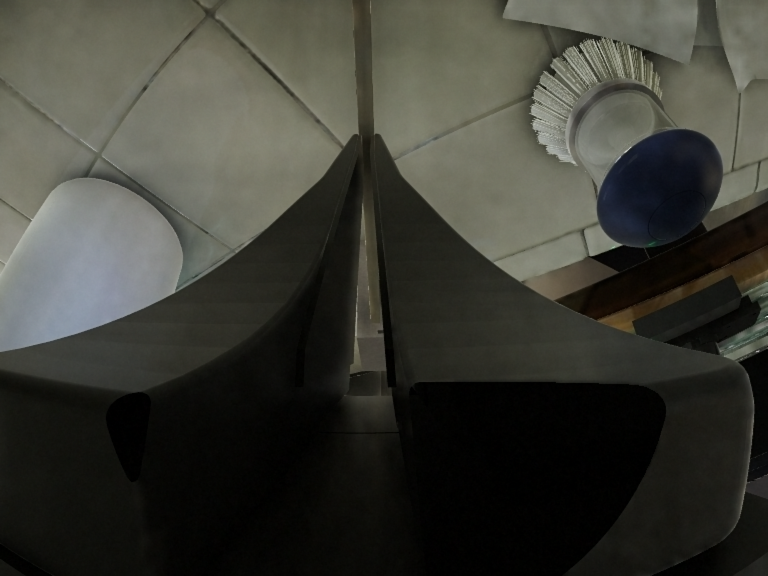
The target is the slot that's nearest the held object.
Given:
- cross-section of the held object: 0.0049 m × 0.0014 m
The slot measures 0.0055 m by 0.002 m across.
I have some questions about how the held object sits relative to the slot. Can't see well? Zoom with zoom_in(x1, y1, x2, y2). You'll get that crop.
zoom_in(310, 270, 410, 370)
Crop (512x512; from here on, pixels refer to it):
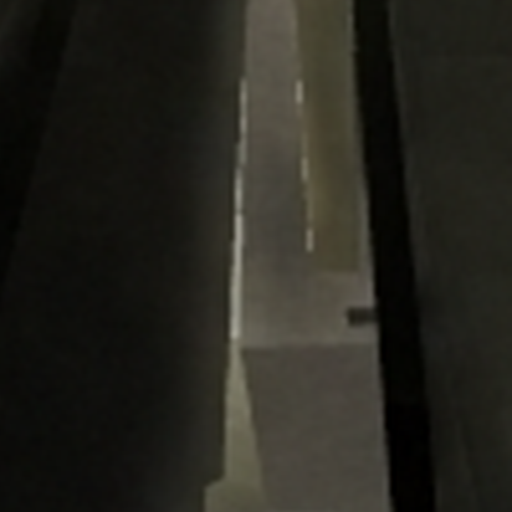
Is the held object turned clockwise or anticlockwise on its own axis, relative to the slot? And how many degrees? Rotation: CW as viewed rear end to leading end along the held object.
Hard to tell from this view: somewhere between 11° clockwise and 18° anticlockwise. A closer look or another angle would help.
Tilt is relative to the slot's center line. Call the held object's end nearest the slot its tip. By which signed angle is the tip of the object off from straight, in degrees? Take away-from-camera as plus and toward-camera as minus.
-5°
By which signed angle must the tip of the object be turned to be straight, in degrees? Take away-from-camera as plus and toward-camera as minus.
+5°
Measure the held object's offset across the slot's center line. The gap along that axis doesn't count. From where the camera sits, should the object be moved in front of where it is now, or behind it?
in front
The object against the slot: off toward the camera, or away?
away
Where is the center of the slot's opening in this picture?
(372, 316)
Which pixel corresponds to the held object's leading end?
(335, 267)
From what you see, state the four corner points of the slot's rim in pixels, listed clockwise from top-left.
(346, 308), (398, 307), (399, 324), (346, 325)
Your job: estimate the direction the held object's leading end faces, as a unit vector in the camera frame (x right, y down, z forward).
[0.01, 0.62, 0.78]
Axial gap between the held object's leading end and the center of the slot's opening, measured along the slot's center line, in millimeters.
7 mm
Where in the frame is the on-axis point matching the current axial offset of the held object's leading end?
(371, 284)
